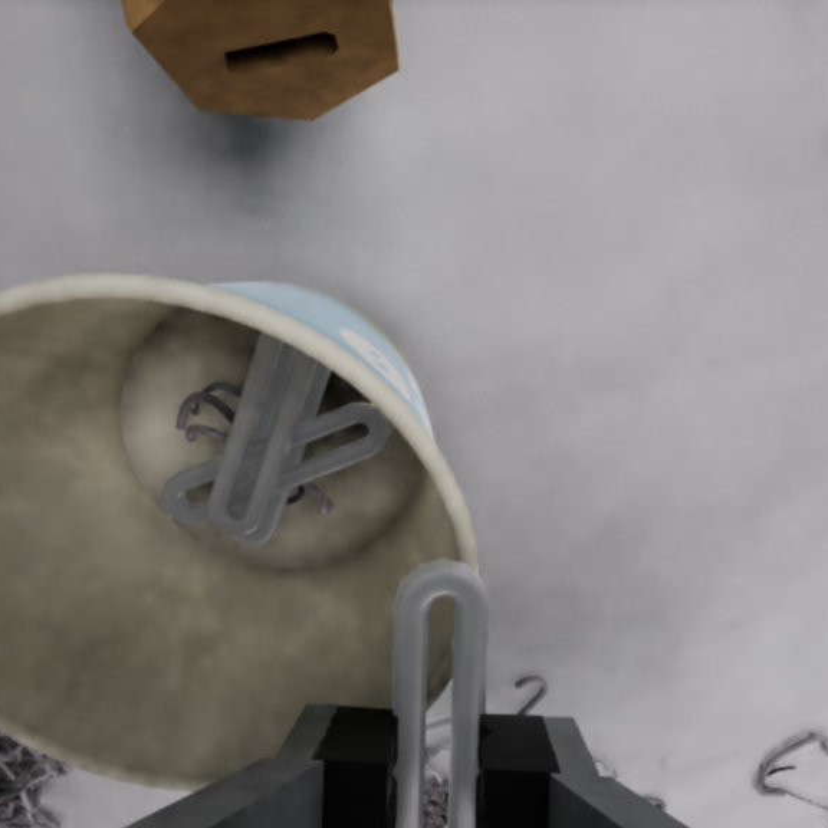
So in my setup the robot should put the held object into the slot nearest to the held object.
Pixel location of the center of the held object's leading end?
(443, 561)

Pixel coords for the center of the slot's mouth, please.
(280, 53)

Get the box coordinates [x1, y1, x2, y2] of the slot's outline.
[220, 32, 338, 73]

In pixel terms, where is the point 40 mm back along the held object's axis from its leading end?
(436, 798)

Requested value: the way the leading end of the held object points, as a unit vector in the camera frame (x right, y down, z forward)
[0.02, -0.98, -0.19]

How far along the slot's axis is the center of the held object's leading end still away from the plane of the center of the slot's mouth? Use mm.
70.0 mm

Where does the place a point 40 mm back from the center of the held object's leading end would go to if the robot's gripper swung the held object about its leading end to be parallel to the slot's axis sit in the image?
(487, 808)

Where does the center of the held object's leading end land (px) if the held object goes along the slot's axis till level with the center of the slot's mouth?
(350, 40)

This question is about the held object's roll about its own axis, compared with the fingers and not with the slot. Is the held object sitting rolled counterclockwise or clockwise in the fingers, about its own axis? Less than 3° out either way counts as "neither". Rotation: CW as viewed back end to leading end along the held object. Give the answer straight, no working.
clockwise

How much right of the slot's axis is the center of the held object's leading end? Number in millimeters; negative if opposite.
+9.1

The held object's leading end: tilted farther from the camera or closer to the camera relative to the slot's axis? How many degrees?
closer, 5°

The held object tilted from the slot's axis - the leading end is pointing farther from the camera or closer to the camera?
closer

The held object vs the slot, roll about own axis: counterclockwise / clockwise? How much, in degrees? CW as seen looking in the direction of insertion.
clockwise, 9°

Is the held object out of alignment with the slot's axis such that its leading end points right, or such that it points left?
right

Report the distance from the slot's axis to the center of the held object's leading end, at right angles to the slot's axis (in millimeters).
9.1 mm
